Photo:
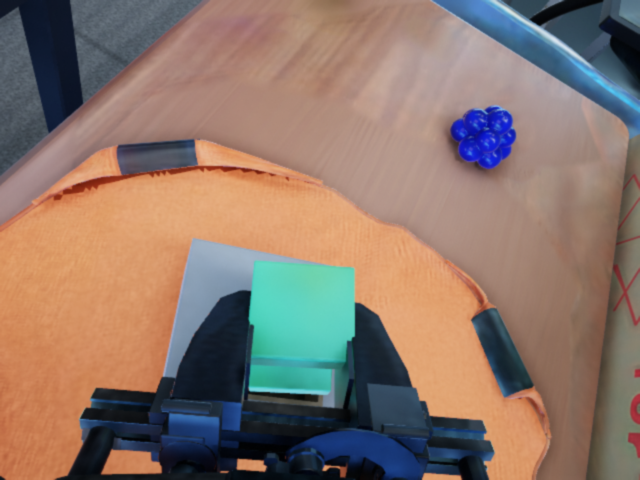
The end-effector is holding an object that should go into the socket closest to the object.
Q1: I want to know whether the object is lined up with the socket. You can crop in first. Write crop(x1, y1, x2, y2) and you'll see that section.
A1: crop(210, 250, 430, 470)
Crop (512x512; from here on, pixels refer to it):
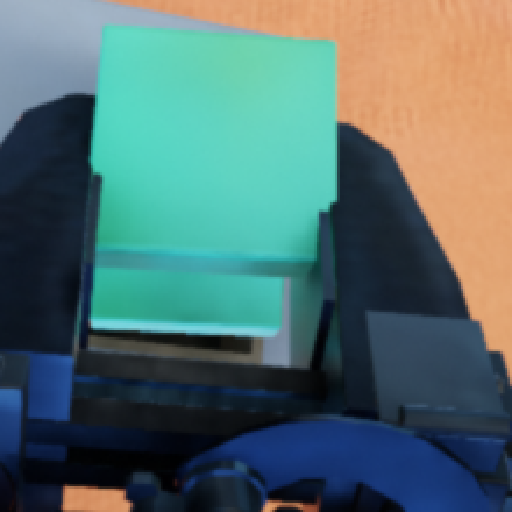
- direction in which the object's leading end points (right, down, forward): [-0.11, 0.43, 0.89]
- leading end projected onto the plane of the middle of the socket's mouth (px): (174, 256)
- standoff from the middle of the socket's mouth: 8.8 mm
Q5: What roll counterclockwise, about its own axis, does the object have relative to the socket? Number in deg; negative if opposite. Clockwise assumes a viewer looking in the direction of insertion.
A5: 2
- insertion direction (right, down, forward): [-0.33, 0.42, 0.85]
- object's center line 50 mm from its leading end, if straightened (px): (292, 164)
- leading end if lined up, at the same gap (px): (188, 247)
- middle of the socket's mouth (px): (174, 257)
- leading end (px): (188, 245)
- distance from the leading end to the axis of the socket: 0.3 mm
